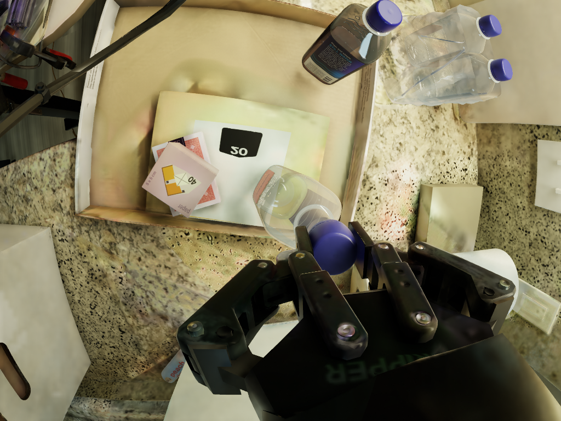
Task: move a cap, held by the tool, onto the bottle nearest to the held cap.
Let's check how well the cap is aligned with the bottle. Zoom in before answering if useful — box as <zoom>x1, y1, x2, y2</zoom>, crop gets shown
<zoom>290, 180, 390, 280</zoom>
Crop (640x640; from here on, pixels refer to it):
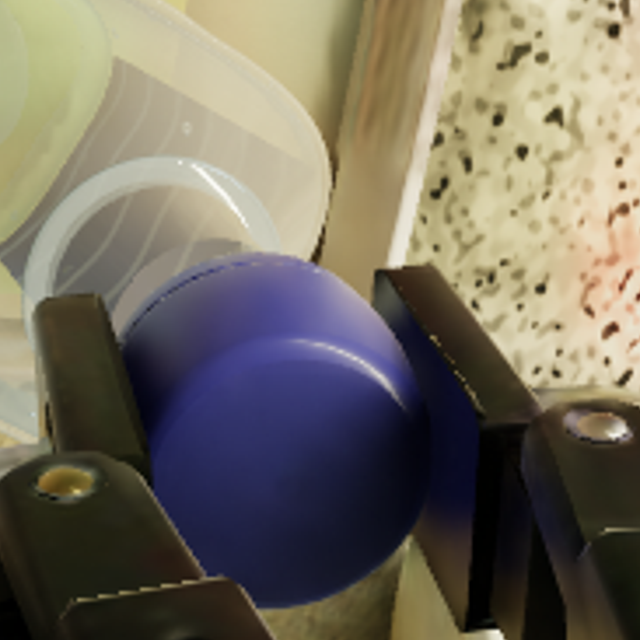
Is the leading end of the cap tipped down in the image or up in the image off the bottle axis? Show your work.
Leading end at (244, 382)
20 mm back along its center line: (282, 476)
If it were straight, that would be at (320, 456)
The difference has a component of 17.7 px down in the image
At about 10.14 px/mm, that's 17.7 / 10.14 = 1.7 mm
Its tail end leans asin(1.7 / 20) = 5° that way, so its leading end points up in the image
=> Up
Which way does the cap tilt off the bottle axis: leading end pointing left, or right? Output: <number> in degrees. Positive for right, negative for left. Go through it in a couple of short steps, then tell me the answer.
Leading end at (244, 382)
20 mm back along its center line: (282, 476)
If it were straight, that would be at (320, 456)
The difference has a component of 34.8 px left
At about 10.18 px/mm, that's 34.8 / 10.18 = 3.4 mm
Its tail end leans asin(3.4 / 20) = 10° that way, so its leading end points right
=> +10
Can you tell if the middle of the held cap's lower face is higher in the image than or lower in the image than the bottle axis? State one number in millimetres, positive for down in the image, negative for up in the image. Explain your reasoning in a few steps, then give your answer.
Leading end at (244, 382), bottle at (206, 339)
Gap along the axis ≈ 16.3 mm
Pushed straight on, it lands at (193, 331)
Its miss has a component of 8.4 px up in the image
Scale that way ≈ 8.58 px/mm
Offset = 8.4 / 8.58 = 1.0 mm
=> -1.0
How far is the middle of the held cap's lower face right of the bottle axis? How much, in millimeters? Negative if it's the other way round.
-1.6
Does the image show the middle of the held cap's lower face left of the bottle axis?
Yes
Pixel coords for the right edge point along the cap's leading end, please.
(382, 381)
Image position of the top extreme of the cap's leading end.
(254, 247)
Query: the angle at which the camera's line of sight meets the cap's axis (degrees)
28
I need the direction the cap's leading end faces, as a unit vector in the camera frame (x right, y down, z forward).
[-0.01, -0.33, 0.95]
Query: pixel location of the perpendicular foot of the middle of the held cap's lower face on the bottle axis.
(258, 390)
